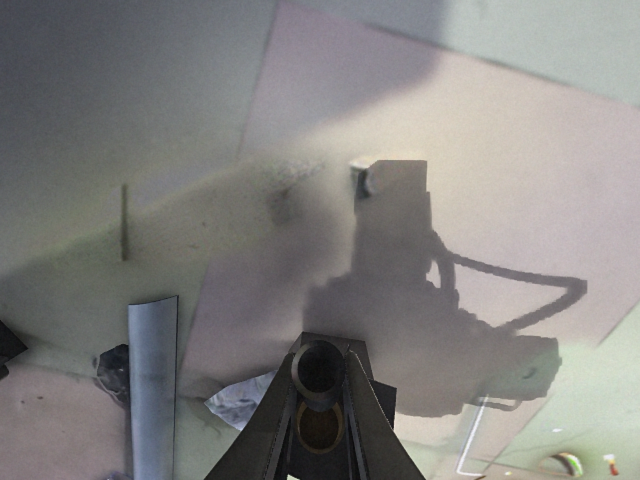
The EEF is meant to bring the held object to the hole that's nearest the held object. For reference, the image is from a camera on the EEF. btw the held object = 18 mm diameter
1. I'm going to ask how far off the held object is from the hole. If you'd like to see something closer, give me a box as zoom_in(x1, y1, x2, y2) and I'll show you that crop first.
zoom_in(260, 310, 430, 480)
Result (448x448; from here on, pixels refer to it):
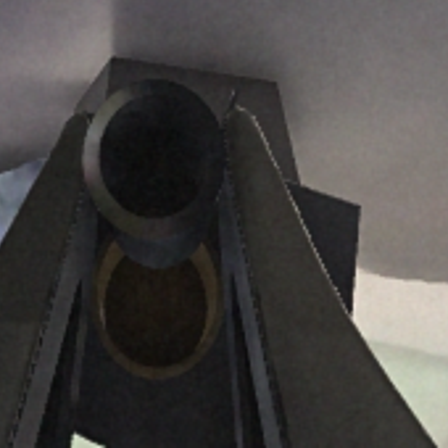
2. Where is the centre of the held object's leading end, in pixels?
(159, 202)
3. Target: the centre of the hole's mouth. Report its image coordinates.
(157, 287)
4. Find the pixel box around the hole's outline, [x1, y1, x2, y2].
[97, 217, 217, 367]
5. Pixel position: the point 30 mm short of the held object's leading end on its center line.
(155, 162)
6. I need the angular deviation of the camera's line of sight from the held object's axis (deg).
9°
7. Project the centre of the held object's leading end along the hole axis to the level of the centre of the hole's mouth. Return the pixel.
(158, 205)
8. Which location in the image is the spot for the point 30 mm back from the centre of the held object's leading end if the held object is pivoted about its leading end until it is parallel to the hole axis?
(163, 148)
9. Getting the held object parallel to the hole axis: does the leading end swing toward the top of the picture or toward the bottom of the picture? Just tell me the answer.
down
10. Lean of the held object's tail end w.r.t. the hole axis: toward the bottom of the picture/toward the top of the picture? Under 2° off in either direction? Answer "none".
down
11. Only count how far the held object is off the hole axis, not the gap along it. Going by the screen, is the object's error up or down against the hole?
The error is up on the screen.
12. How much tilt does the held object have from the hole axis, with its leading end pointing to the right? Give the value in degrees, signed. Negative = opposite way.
+2
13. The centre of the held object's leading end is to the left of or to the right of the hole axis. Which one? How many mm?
0 mm
